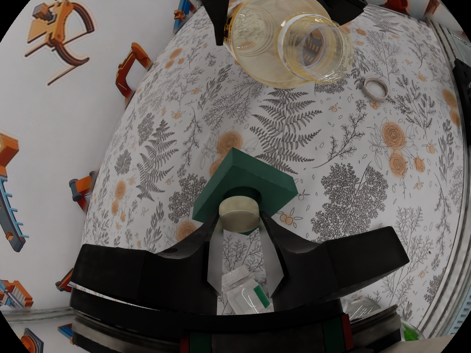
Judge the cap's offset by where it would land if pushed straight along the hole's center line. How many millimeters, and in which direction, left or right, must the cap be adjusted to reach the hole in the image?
2.9 mm, right
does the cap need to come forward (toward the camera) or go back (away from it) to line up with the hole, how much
forward, 4.2 mm
